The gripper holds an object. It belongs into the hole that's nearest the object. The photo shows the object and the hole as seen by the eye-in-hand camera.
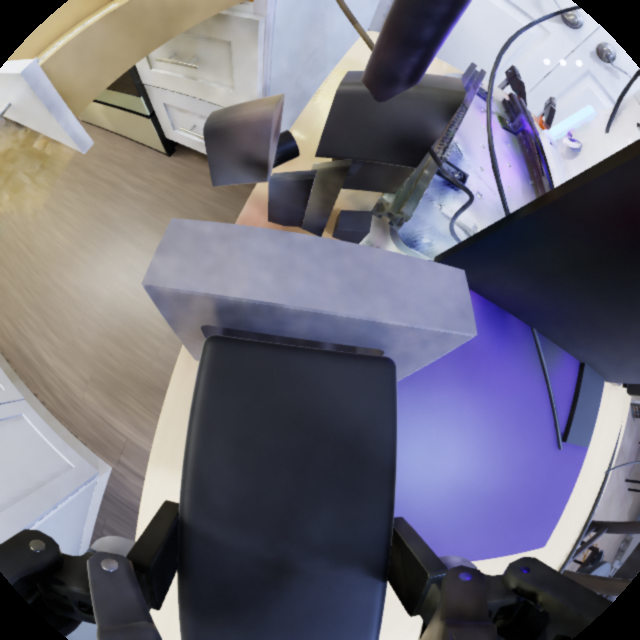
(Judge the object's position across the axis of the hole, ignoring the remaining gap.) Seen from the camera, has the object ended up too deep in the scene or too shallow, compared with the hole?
Too shallow
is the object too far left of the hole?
no
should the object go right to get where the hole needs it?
no
